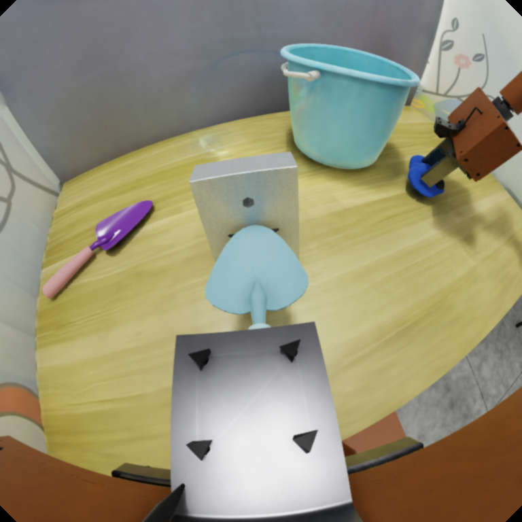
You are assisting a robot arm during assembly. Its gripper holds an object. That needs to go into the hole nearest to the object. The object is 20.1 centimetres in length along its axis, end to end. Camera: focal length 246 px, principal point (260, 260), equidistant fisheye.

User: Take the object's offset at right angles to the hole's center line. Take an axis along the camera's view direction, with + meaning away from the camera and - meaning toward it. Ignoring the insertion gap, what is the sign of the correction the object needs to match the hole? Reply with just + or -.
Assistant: +

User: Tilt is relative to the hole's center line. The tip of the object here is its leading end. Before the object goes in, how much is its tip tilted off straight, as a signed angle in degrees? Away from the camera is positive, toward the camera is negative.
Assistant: -2°

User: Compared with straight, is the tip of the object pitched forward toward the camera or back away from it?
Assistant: The tip is pitched forward toward the camera.
